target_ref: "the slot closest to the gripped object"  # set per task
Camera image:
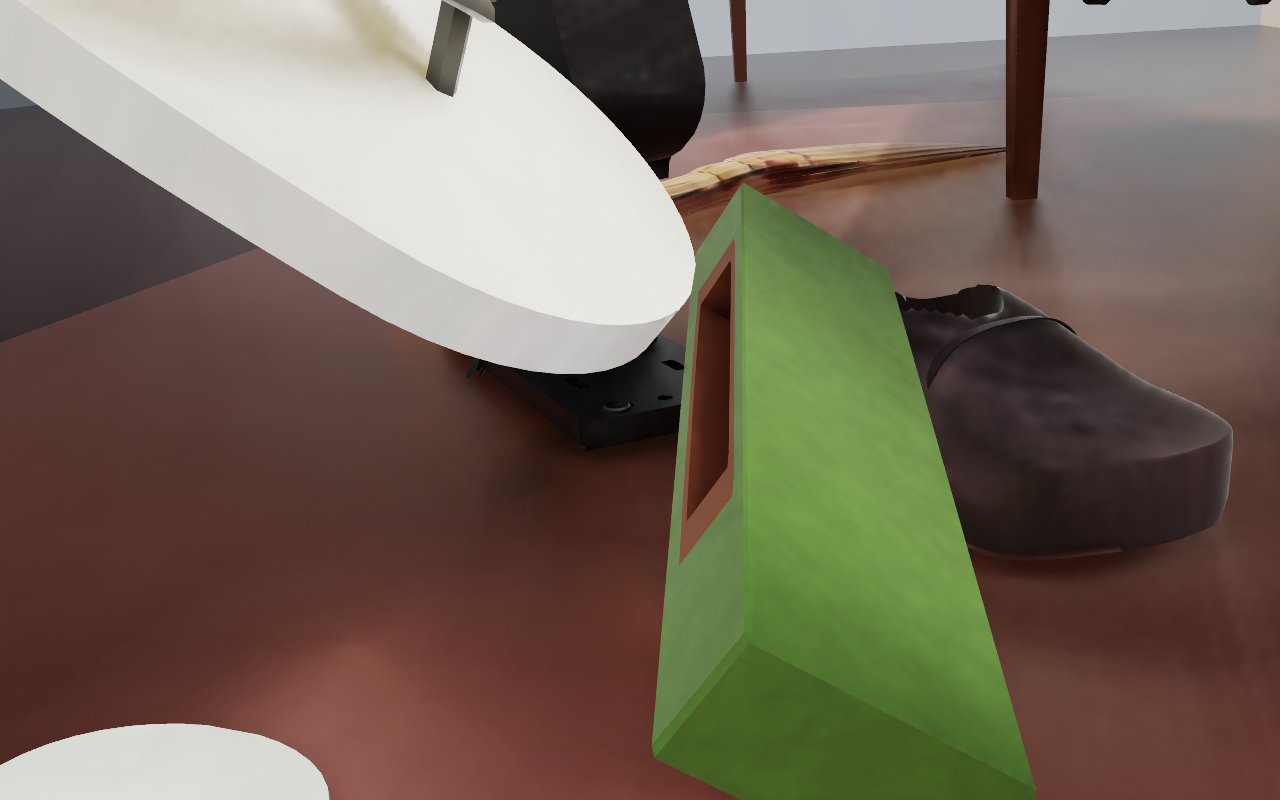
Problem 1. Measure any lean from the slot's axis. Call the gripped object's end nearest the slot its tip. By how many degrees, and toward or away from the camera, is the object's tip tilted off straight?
3.2 degrees, away from the camera.
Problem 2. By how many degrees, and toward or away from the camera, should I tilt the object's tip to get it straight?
3.2 degrees, toward the camera.
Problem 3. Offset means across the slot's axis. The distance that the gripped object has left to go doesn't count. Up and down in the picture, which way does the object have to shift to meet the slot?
Down
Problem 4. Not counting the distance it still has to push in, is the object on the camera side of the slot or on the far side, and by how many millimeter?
On the far side, 4.8 mm.
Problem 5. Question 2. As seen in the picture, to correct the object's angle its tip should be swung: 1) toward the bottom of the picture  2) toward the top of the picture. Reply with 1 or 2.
2
